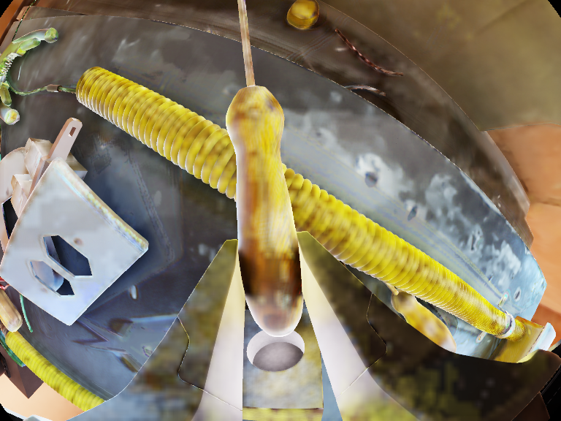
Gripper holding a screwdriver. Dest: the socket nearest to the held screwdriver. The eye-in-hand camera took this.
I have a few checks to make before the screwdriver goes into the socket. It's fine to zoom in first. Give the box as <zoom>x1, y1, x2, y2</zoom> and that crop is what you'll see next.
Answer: <zoom>140, 121, 440, 421</zoom>
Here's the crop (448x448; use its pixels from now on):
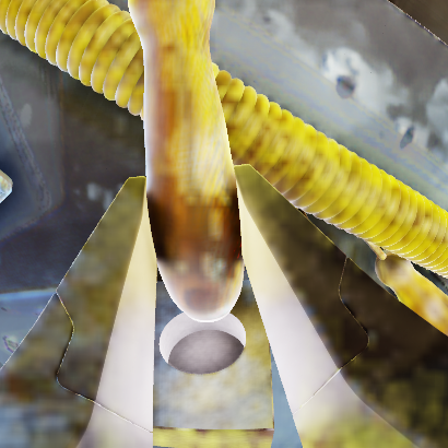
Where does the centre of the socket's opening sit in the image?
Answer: [202, 339]
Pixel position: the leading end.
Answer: [210, 308]
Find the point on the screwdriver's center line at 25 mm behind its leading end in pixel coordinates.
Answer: [199, 240]
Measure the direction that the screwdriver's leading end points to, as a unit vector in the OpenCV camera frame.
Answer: [0.11, 0.92, 0.37]
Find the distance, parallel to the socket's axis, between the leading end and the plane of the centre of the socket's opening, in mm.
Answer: 2 mm
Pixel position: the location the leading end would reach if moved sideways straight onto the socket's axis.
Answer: [201, 336]
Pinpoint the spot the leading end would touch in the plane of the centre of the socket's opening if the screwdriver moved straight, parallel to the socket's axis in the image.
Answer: [210, 311]
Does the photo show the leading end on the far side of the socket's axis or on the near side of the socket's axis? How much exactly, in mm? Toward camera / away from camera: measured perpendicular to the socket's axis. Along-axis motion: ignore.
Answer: Far side, 9 mm
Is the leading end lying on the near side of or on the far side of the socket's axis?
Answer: Far side
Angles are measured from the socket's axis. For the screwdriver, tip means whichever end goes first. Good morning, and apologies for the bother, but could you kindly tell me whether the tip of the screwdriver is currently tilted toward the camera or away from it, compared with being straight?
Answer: Toward
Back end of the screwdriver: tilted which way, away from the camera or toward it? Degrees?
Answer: Away from the camera, 5°
